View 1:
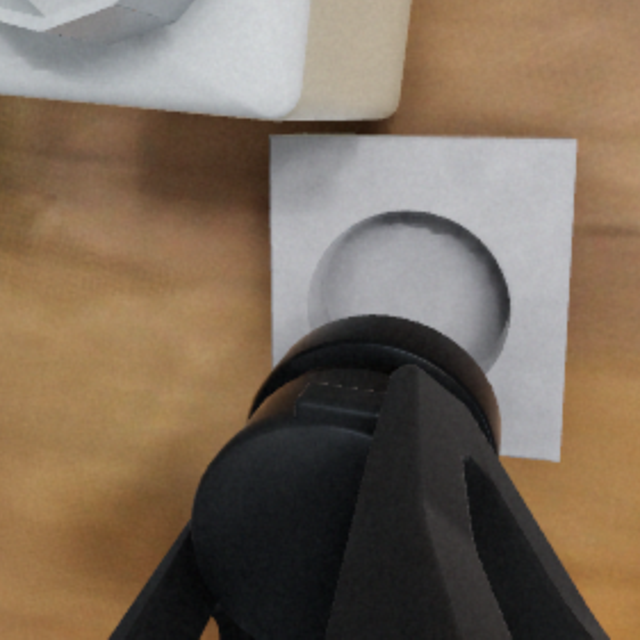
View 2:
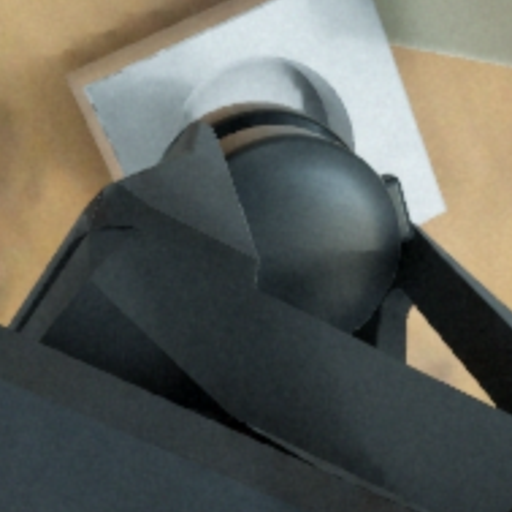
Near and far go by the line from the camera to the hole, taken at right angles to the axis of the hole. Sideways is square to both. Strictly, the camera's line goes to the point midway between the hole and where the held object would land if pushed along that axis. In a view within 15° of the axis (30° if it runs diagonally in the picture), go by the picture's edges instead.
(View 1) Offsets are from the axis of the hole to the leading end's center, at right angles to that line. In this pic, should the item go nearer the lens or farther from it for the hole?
Nearer
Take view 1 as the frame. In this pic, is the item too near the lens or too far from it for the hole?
Too far
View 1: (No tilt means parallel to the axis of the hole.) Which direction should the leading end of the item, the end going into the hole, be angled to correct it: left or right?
right
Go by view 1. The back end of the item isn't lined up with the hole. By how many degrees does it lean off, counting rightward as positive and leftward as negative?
+4°
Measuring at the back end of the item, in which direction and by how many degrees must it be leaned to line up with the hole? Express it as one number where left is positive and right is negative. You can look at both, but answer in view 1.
+4°
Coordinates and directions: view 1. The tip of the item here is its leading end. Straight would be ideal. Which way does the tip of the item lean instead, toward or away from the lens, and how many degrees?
Toward the lens, 6°
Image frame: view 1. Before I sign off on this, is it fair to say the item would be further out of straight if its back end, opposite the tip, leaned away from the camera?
Yes
